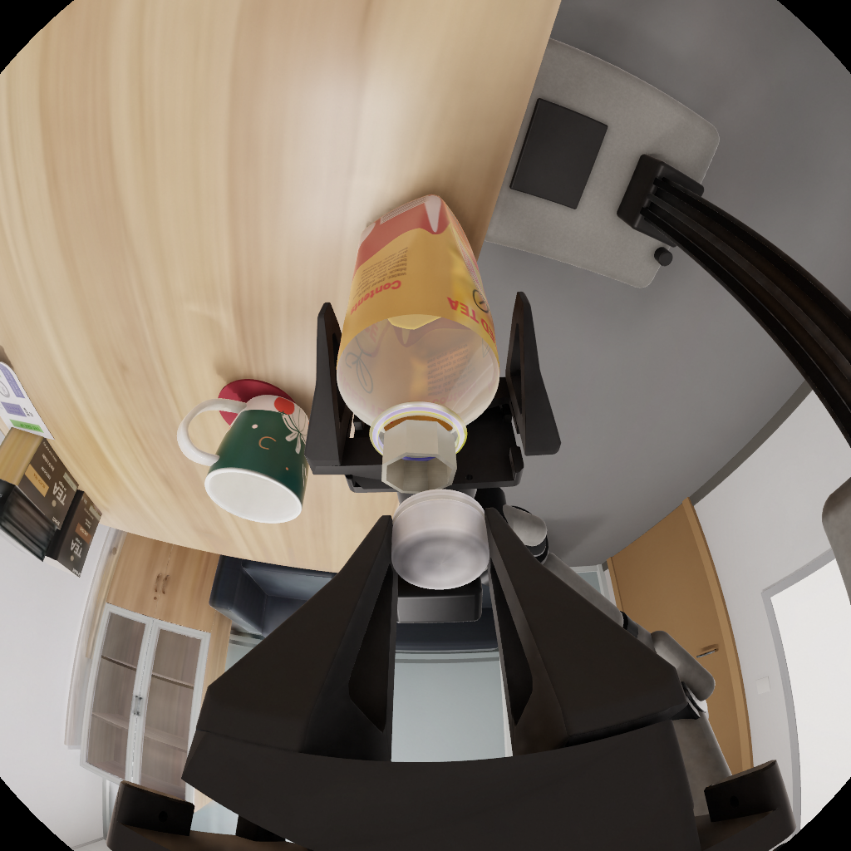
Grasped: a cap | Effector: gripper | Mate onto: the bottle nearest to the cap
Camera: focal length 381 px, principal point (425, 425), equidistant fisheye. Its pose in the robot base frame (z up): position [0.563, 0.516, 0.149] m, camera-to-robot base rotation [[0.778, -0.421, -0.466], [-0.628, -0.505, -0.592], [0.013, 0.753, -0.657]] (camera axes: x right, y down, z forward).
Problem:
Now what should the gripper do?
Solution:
Tilt the cap's back end 18° to the far side, pivoting on its leading end. Shift the cap 6.2 mm left and 12.5 mm to the near side. Then push it straight on.

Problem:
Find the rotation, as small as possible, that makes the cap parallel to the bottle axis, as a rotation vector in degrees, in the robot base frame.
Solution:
[15, -11, 0]

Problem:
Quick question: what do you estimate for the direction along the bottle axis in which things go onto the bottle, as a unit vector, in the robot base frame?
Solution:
[0.00, 0.00, -1.00]

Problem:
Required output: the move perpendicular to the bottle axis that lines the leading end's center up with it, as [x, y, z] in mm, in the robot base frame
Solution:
[2.7, 13.7, 0.0]

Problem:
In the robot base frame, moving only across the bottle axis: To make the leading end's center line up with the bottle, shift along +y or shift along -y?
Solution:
+y
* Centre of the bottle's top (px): (418, 475)
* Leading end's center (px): (439, 524)
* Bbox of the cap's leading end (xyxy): [392, 488, 486, 554]
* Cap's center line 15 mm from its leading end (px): (440, 561)
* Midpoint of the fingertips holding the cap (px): (439, 525)
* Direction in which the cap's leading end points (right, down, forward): [0.00, -0.51, 0.86]
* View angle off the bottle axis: 56°
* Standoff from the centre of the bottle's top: 10.9 mm
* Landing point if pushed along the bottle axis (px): (438, 495)
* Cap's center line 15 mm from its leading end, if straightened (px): (441, 568)
